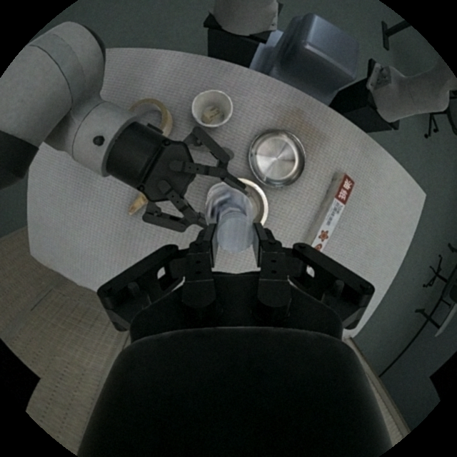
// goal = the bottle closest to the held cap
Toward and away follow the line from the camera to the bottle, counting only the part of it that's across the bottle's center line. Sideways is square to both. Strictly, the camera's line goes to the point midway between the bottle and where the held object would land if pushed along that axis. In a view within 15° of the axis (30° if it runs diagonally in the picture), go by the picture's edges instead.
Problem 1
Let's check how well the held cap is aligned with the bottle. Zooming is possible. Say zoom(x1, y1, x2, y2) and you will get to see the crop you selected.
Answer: zoom(180, 160, 280, 260)
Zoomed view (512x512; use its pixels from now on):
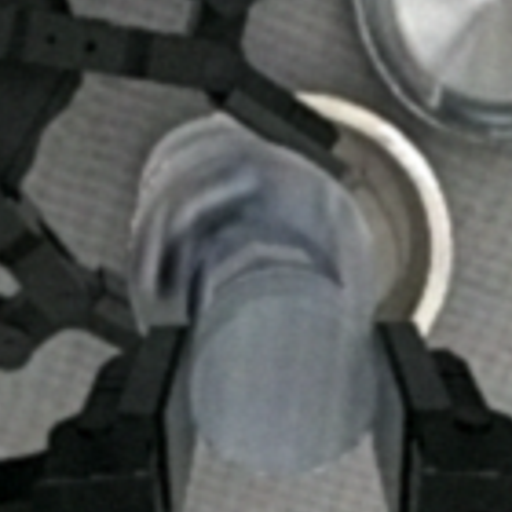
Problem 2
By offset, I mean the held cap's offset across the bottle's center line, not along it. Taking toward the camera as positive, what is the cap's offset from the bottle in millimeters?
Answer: -2.4 mm
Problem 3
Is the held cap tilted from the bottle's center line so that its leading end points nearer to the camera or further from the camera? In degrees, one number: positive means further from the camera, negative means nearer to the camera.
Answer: -1
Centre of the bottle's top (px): (274, 323)
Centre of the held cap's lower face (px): (282, 355)
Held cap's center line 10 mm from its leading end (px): (283, 377)
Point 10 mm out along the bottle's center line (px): (281, 339)
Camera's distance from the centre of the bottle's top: 17.6 cm
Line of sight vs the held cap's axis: 21°
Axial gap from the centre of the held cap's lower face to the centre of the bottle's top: 11.2 mm
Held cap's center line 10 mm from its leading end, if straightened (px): (289, 374)
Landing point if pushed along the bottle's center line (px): (274, 336)
